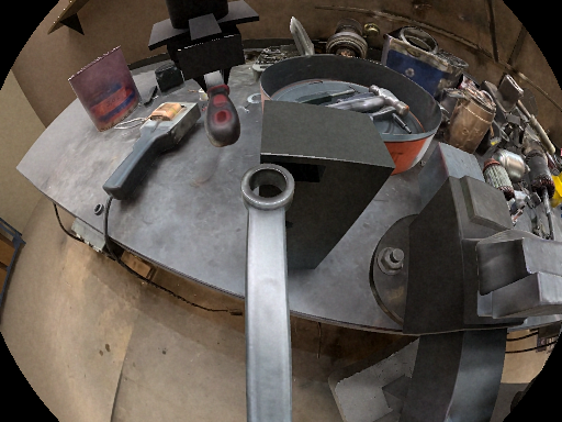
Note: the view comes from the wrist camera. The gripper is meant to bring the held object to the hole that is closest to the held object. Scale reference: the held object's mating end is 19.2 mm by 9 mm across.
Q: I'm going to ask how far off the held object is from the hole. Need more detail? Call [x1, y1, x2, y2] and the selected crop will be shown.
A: [160, 130, 370, 340]
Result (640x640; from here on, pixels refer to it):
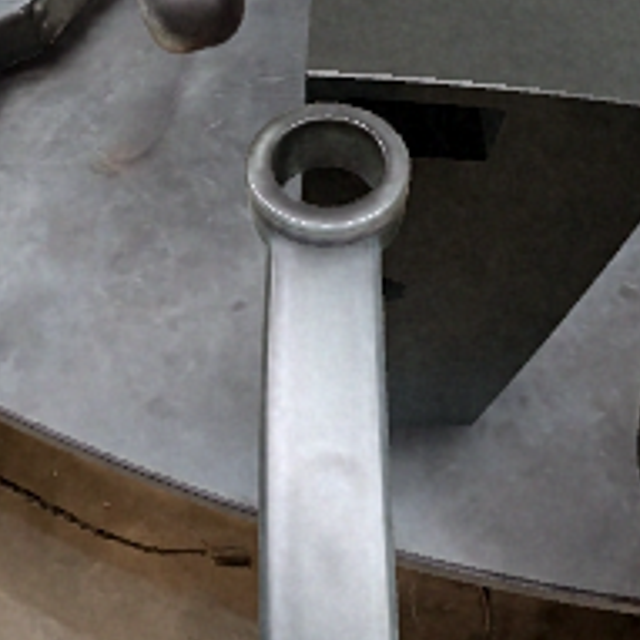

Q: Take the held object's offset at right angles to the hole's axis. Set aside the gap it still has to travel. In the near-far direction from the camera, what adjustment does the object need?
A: Move it farther from the camera.

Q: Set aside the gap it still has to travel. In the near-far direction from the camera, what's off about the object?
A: It's too near the camera.

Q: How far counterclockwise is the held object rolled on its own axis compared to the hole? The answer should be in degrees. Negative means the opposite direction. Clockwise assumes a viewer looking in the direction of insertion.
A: 3

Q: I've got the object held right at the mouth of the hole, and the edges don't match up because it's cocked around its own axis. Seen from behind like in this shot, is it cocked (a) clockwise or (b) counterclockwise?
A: b

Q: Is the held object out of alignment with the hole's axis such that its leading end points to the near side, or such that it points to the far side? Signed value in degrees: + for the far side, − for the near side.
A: 1

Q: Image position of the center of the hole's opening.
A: (421, 131)

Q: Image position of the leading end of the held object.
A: (329, 125)

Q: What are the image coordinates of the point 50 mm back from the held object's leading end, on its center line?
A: (322, 533)

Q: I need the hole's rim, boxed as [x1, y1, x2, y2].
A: [339, 97, 507, 161]

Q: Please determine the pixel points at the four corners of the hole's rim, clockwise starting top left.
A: (346, 97), (507, 109), (487, 161), (339, 153)

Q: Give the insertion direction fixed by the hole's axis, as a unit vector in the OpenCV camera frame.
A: [-0.02, -0.85, 0.53]

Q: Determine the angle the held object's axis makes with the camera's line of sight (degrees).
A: 46 deg

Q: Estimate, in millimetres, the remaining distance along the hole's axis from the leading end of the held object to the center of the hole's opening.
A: 1.1 mm

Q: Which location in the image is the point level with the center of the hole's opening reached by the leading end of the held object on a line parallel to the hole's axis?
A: (329, 118)

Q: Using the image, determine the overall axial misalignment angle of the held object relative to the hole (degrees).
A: 1 deg
